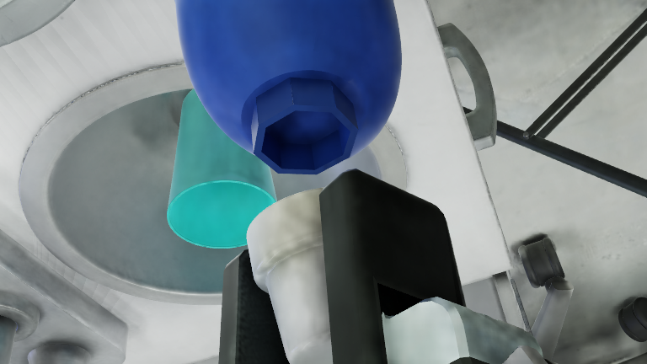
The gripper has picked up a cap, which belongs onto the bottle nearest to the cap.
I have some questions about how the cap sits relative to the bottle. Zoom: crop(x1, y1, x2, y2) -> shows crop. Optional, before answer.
crop(190, 90, 430, 330)
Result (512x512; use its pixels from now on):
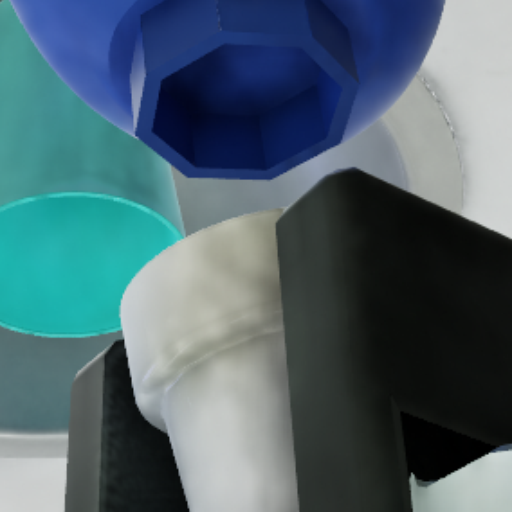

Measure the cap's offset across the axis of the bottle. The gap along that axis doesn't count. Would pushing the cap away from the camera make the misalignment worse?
Yes

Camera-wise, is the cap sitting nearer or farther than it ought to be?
farther
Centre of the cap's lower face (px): (269, 282)

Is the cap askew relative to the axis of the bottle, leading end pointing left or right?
Left
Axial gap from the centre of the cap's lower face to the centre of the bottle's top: 15.4 mm

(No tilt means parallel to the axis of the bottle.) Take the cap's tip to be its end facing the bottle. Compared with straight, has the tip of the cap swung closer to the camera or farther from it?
closer

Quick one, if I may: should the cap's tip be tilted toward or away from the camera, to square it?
Away
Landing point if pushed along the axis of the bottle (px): (250, 141)
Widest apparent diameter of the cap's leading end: 306 px
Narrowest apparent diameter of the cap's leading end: 137 px
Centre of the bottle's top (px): (246, 110)
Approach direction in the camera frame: [-0.11, -0.76, 0.64]
